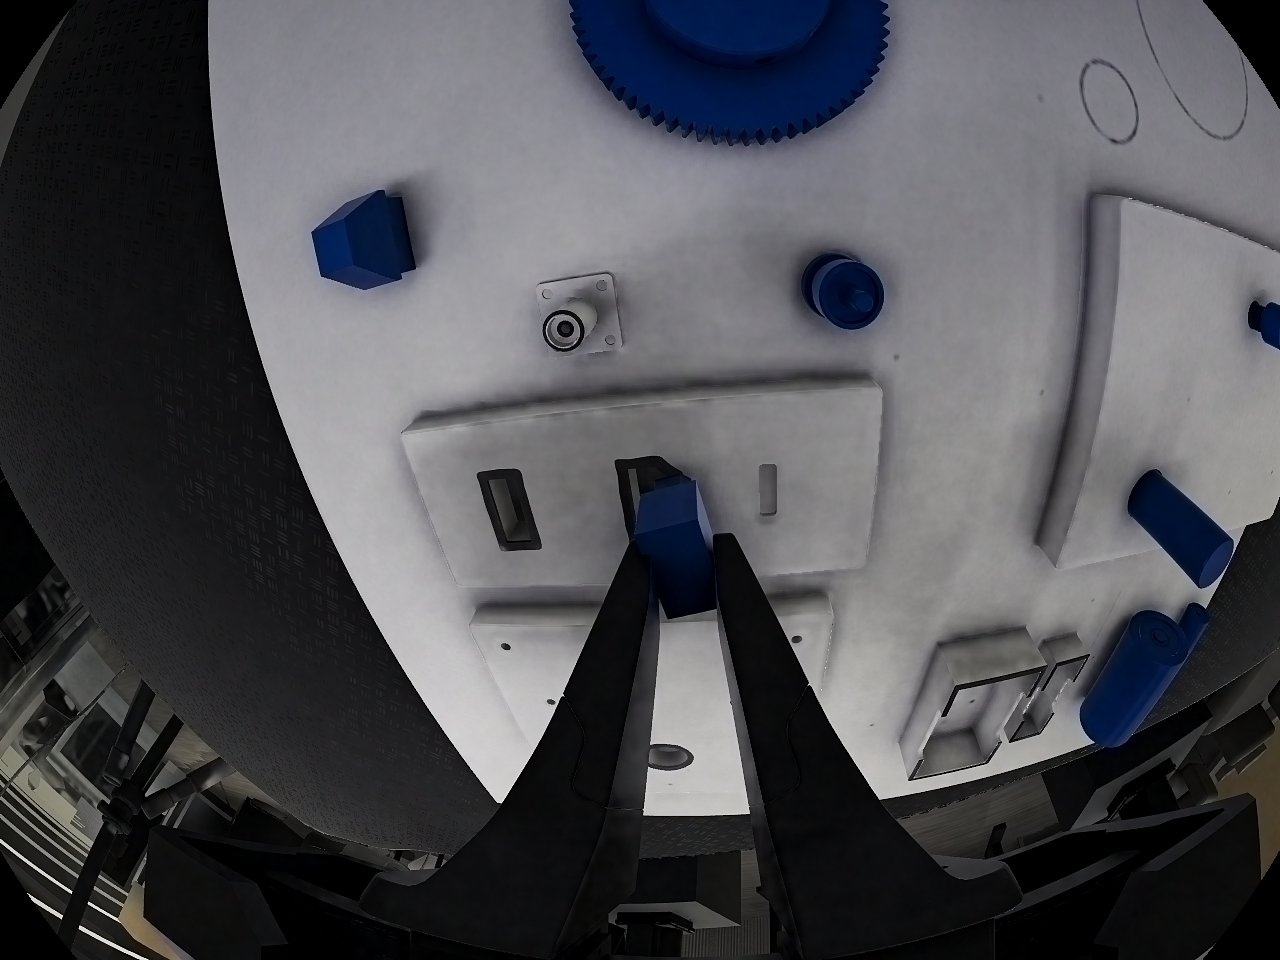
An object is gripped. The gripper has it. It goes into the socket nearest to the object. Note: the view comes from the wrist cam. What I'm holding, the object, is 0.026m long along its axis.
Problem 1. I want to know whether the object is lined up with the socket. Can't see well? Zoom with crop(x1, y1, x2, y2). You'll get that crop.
crop(560, 430, 760, 630)
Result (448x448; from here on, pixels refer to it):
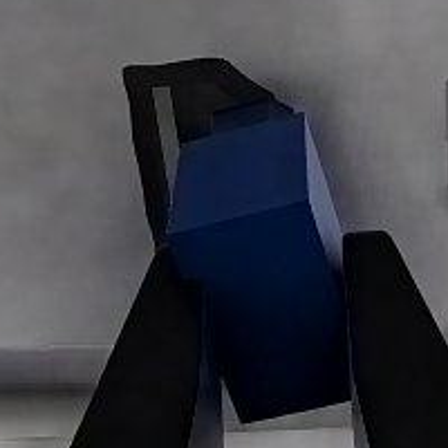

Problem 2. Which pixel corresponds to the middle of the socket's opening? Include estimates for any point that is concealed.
[208, 160]

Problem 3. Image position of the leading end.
[273, 170]

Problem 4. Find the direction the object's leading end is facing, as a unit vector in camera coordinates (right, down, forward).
[0.07, -0.43, 0.90]

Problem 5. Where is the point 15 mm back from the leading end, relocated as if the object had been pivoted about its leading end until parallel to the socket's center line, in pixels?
[269, 256]

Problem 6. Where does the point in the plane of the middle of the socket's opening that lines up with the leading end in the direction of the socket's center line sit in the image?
[274, 158]

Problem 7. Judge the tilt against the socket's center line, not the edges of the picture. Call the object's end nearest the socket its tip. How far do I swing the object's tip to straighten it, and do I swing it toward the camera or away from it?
3.6°, toward the camera

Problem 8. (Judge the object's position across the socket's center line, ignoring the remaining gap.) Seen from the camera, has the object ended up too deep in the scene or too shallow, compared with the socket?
Too shallow

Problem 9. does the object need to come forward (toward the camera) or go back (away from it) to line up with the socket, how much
back, 1.0 mm

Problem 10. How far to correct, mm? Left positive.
6.9 mm

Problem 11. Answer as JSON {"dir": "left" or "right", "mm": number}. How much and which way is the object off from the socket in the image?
{"dir": "right", "mm": 6.9}
